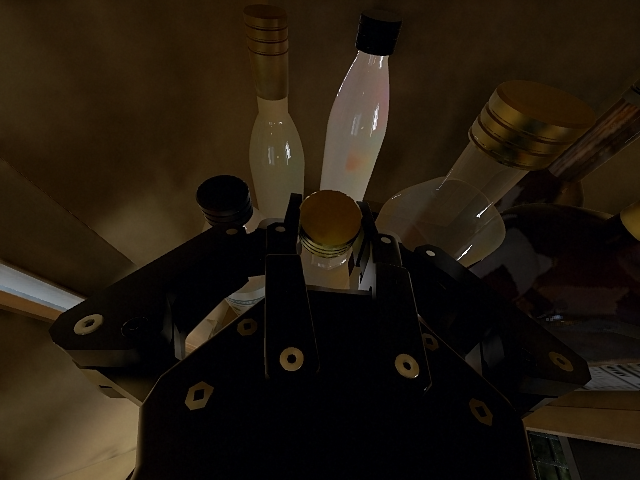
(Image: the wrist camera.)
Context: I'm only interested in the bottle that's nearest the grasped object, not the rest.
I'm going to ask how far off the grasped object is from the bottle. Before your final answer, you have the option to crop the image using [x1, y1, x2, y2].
[270, 200, 370, 300]
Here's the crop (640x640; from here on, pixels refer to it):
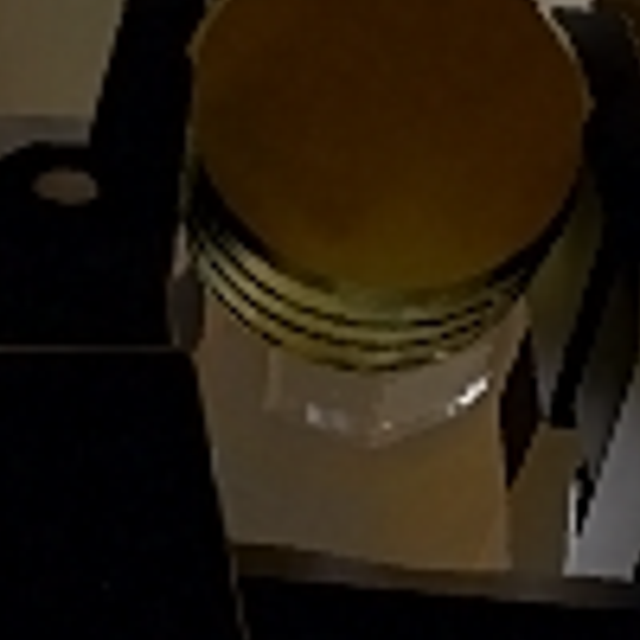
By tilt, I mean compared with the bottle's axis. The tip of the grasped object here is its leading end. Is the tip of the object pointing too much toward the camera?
No
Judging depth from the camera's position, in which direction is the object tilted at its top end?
Toward the camera's position
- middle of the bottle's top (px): (377, 244)
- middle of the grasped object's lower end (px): (363, 196)
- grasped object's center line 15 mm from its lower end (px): (385, 119)
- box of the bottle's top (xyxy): [207, 112, 545, 393]
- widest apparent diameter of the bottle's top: 339 px
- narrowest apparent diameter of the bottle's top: 274 px
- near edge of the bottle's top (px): (348, 390)
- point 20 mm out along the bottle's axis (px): (405, 111)
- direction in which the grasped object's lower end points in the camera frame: [-0.09, 0.38, 0.92]
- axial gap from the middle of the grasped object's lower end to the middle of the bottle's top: 6.5 mm
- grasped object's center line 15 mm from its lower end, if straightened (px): (383, 90)
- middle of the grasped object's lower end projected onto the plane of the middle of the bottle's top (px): (355, 235)
